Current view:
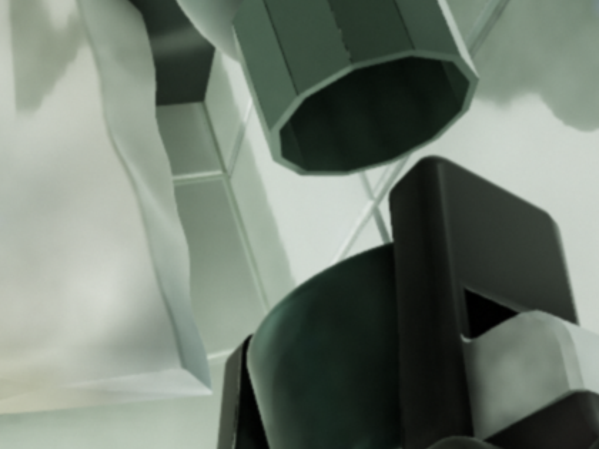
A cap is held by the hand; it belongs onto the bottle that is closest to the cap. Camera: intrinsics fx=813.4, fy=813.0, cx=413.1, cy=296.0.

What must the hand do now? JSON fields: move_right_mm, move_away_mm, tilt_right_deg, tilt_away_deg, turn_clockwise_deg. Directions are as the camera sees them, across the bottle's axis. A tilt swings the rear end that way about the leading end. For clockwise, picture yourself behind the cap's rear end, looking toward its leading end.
{"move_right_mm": 9.1, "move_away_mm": 4.6, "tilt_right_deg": -1, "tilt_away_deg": 8, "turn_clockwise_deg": 0}
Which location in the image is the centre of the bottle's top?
[374, 120]
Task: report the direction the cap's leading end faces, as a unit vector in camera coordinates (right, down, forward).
[-0.33, -0.86, 0.40]
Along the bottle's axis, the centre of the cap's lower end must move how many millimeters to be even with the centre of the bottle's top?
28.6 mm
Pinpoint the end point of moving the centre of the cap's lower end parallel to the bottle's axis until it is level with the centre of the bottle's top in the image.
[311, 128]
